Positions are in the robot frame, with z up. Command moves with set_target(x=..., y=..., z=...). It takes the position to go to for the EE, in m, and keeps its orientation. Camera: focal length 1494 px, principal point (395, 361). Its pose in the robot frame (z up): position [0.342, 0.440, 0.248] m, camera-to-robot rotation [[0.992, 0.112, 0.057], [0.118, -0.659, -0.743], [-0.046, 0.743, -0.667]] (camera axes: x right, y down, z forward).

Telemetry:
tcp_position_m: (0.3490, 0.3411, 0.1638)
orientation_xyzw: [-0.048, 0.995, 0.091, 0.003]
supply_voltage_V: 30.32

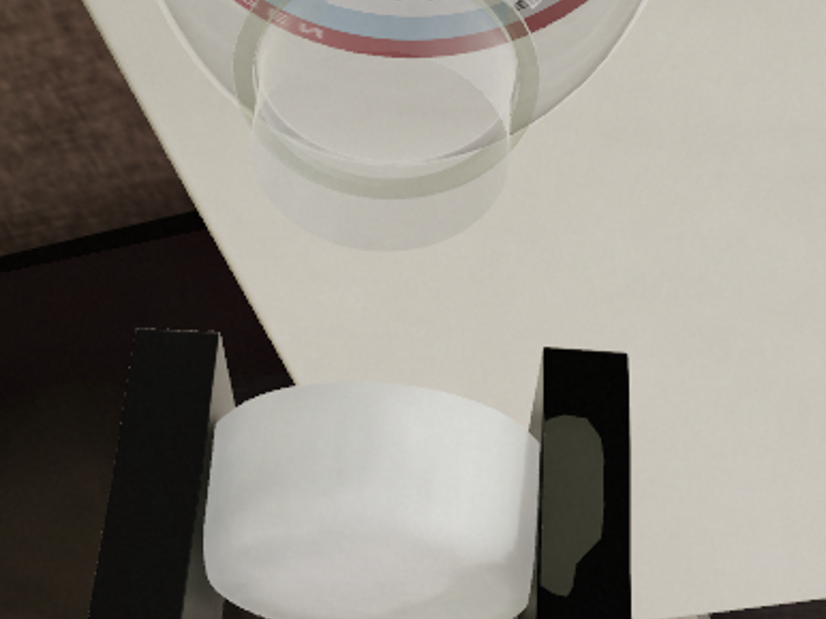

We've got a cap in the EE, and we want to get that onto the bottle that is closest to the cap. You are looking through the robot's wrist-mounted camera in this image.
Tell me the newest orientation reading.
[-0.048, 0.995, 0.091, 0.003]
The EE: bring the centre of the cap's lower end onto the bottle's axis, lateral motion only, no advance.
set_target(x=0.3464, y=0.3550, z=0.1638)
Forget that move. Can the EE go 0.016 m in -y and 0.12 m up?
set_target(x=0.3490, y=0.3251, z=0.2838)
